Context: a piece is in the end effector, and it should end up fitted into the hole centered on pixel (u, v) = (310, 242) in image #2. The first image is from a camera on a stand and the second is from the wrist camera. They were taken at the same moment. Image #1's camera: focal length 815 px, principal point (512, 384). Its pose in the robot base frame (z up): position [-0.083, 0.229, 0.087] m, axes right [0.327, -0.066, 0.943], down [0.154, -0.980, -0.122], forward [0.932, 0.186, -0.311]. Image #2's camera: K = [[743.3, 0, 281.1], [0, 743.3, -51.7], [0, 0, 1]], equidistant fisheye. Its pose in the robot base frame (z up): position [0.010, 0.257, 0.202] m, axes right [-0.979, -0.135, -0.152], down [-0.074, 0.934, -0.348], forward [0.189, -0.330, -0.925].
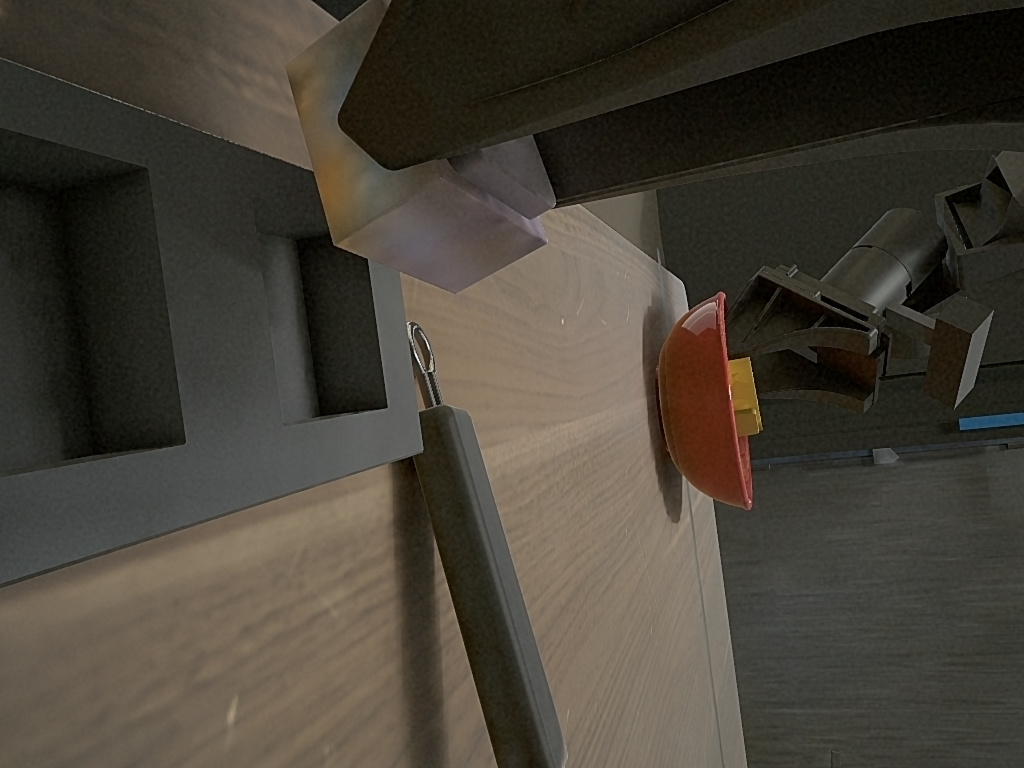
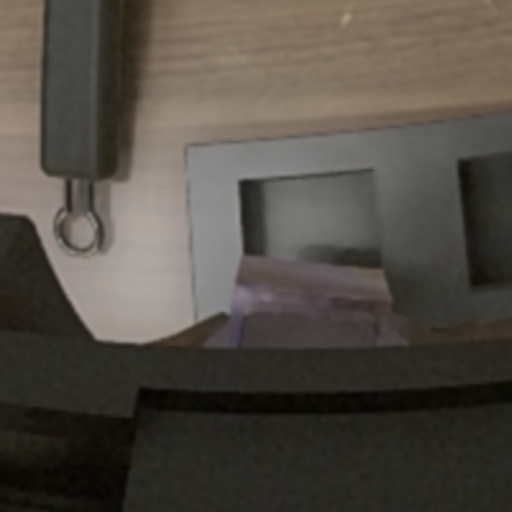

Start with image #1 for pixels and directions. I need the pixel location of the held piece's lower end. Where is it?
(375, 187)
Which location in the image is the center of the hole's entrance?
(328, 315)
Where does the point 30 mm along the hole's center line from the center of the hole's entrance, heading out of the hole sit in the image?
(499, 285)
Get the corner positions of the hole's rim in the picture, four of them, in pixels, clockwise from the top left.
(251, 196), (363, 226), (388, 408), (283, 426)
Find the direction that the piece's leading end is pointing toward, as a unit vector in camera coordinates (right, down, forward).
[-0.83, 0.40, 0.40]
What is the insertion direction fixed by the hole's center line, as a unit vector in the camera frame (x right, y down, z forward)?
[-0.94, 0.12, 0.31]
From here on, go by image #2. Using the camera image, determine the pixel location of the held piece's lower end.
(303, 325)
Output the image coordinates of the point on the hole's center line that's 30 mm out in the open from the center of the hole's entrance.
(293, 247)
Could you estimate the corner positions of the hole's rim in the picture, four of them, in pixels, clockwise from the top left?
(238, 179), (373, 168), (385, 303), (247, 312)
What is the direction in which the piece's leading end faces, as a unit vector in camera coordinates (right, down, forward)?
[0.02, 0.08, 1.00]
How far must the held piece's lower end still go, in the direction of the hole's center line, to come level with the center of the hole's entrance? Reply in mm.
10.6 mm
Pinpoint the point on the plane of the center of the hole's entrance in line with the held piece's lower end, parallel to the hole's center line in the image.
(308, 319)
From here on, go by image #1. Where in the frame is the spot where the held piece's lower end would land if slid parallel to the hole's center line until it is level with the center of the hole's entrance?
(318, 200)
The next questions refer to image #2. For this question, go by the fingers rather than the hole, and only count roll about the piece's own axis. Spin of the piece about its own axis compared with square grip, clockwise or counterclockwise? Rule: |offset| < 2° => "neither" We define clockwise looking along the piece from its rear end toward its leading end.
clockwise
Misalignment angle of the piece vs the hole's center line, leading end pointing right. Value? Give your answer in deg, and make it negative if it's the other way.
-7.1
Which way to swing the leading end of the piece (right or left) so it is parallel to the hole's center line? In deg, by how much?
7.1° right
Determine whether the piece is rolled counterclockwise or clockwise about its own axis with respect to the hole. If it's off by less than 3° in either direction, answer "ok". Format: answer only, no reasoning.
clockwise
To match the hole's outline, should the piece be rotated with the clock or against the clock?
against
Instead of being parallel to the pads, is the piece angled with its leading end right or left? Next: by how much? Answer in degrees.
0.1° left
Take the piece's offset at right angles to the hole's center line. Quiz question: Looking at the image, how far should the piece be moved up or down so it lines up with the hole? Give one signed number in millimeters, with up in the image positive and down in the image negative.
+19.3 mm
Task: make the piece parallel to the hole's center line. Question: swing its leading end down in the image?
yes
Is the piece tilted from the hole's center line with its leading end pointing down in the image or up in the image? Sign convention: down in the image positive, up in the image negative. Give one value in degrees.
-16.3
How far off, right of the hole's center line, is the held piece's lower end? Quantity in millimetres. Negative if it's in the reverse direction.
-0.5
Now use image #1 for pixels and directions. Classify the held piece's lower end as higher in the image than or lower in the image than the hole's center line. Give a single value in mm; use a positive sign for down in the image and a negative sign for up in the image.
-18.5
